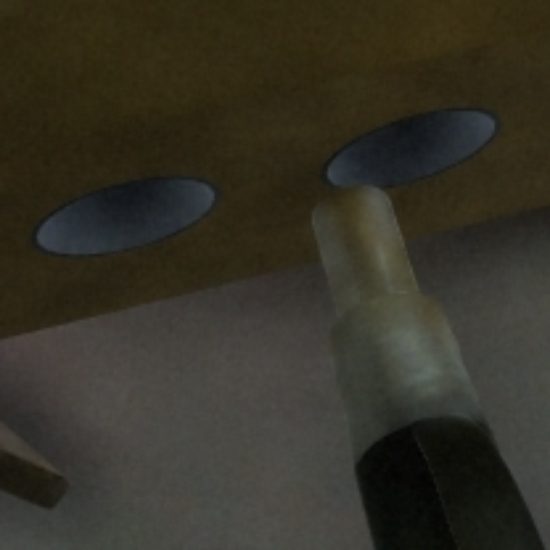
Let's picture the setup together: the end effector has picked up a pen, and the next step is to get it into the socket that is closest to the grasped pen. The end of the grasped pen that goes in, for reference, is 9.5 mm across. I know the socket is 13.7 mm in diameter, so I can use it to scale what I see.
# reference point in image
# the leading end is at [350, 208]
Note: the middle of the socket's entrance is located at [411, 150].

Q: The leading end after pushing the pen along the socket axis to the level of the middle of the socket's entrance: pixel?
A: [333, 156]
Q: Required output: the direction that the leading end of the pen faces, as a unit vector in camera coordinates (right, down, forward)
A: [-0.23, -0.73, 0.64]
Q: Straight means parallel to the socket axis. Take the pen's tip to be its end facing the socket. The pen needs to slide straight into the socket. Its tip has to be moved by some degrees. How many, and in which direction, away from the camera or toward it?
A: 19 degrees, toward the camera.
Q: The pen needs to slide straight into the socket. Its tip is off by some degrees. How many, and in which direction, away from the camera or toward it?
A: 19 degrees, away from the camera.
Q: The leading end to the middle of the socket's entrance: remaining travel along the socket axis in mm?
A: 4 mm
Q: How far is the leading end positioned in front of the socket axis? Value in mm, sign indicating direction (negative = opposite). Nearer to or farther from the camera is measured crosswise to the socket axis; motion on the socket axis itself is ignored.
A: 4
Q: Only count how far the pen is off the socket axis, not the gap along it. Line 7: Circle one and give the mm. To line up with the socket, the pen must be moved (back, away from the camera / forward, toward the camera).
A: Back, away from the camera, 4 mm
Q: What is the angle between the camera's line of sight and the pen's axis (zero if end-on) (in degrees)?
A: 52
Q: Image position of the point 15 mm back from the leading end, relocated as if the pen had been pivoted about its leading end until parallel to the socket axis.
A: [408, 396]
